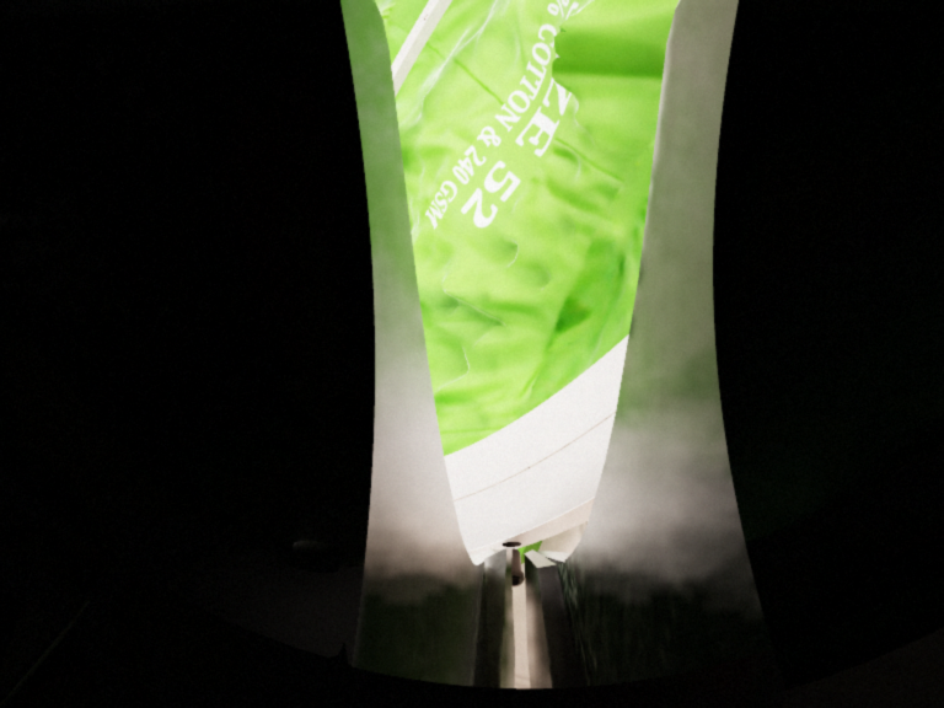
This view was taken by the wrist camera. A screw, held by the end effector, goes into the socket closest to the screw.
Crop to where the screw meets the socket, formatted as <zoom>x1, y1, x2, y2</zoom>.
<zoom>430, 500, 560, 630</zoom>
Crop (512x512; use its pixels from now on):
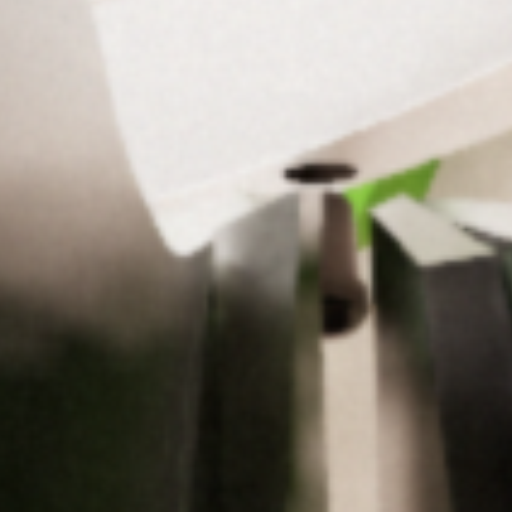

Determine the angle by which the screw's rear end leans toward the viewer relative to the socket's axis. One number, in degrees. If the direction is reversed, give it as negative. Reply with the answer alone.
22

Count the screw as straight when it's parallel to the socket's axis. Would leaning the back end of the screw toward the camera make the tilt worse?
Yes

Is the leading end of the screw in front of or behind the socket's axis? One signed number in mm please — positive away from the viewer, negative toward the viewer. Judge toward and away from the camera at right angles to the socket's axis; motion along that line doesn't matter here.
0.8

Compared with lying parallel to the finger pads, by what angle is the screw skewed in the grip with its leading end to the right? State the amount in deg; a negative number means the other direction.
-3
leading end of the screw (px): [318, 211]
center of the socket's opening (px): [320, 173]
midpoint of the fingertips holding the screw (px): [331, 184]
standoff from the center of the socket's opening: 2.0 mm
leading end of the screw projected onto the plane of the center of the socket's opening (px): [316, 177]
